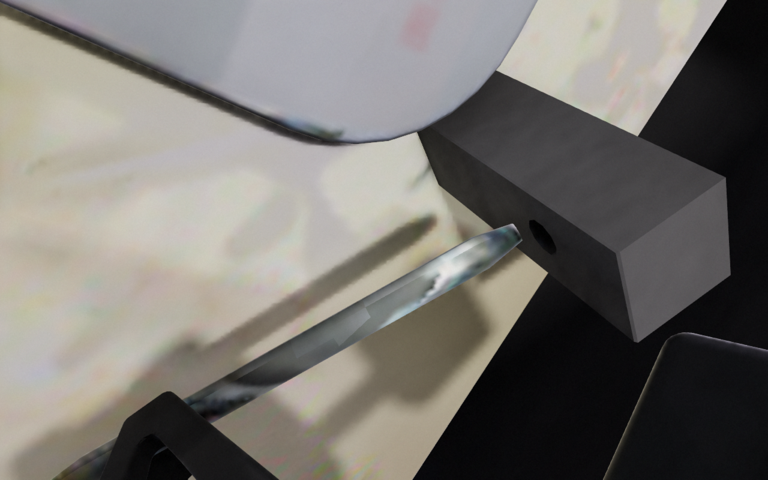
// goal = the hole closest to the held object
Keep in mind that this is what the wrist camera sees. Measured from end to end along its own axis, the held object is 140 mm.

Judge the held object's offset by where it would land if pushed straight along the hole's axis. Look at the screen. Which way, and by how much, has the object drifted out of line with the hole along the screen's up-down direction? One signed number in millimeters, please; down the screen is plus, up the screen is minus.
-4.8 mm

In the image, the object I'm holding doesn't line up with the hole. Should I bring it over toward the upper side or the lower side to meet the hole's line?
lower

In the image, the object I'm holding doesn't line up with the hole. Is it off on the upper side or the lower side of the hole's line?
upper

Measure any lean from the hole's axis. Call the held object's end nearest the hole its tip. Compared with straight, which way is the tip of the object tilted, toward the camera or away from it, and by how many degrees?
Toward the camera, 10°

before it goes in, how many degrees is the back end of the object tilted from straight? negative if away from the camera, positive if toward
-10°

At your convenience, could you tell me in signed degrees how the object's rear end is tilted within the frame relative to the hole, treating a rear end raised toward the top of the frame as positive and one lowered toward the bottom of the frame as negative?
+5°
